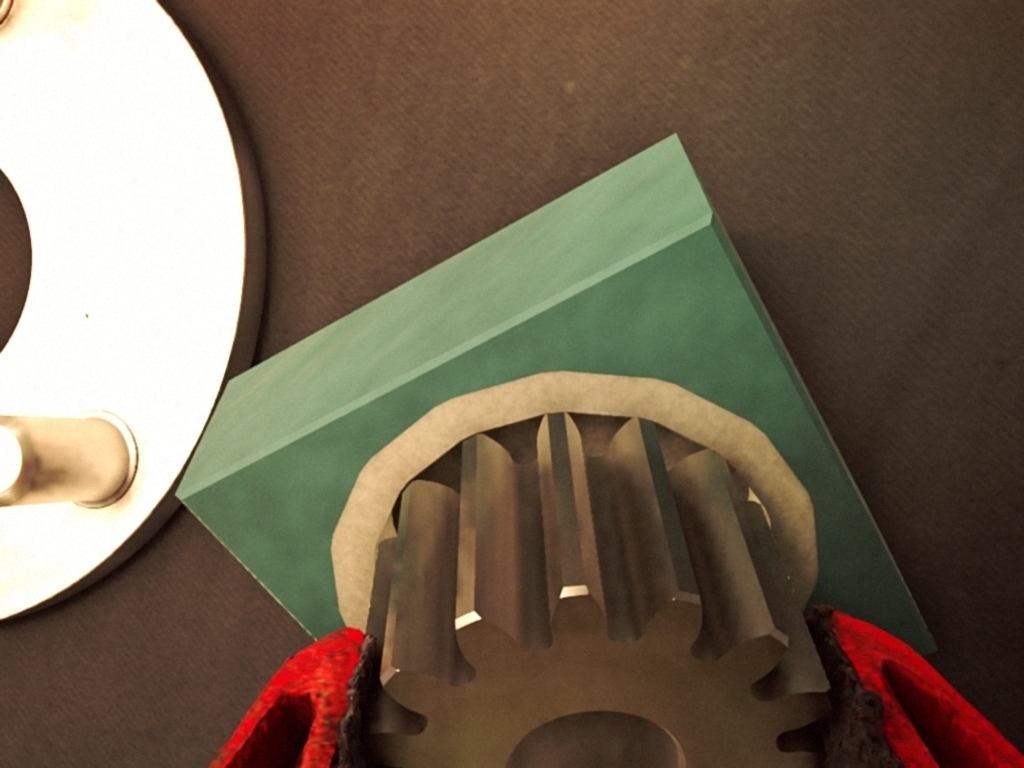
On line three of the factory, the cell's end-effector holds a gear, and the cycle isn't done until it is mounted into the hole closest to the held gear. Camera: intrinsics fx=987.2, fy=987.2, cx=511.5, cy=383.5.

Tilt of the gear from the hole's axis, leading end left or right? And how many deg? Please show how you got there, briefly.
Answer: Leading end at (573, 574)
20 mm back along its center line: (589, 723)
If it were straight, that would be at (584, 724)
The difference has a component of 5.1 px right
At about 11.0 px/mm, that's 5.1 / 11.0 = 0.5 mm
Its tail end leans asin(0.5 / 20) = 1° that way, so its leading end points left
So: 1° left
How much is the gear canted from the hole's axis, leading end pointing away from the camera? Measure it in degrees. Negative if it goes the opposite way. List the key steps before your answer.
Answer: If it were straight, the gear would be seen about 42° from end-on
It's seen about 42° from end-on
Its tail end leans 42 - 42 = 0°
So: 0
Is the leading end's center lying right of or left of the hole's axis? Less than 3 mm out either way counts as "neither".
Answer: neither
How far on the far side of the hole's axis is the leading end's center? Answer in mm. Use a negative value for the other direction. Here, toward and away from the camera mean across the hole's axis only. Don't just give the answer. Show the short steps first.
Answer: Leading end at (573, 574), hole at (574, 579)
Gap along the axis ≈ 5.5 mm
Pushed straight in, it lands at (571, 540)
Its miss has a component of 38.9 px closer to the camera
Scale that way ≈ 6.63 px/mm
Offset = 38.9 / 6.63 = 5.9 mm
So: -5.9
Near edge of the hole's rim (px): (561, 411)
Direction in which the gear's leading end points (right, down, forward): [-0.02, -0.52, 0.86]
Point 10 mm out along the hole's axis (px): (579, 643)
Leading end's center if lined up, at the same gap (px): (576, 613)
